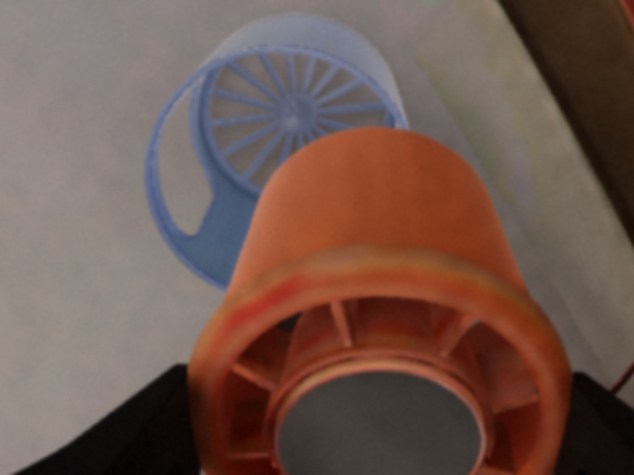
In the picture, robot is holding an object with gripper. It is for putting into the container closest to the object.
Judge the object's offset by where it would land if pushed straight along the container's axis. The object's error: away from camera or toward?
Away from the camera.
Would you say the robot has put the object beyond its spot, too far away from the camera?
Yes
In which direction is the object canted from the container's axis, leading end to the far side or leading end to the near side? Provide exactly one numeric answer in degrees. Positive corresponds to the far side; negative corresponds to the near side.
-6
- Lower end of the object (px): (375, 240)
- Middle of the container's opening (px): (279, 183)
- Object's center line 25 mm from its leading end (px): (376, 311)
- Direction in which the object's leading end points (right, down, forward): [-0.02, -0.51, 0.86]
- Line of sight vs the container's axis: 21 deg
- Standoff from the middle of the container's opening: 4.4 mm
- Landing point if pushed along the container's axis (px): (374, 231)
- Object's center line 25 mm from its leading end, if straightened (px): (379, 299)
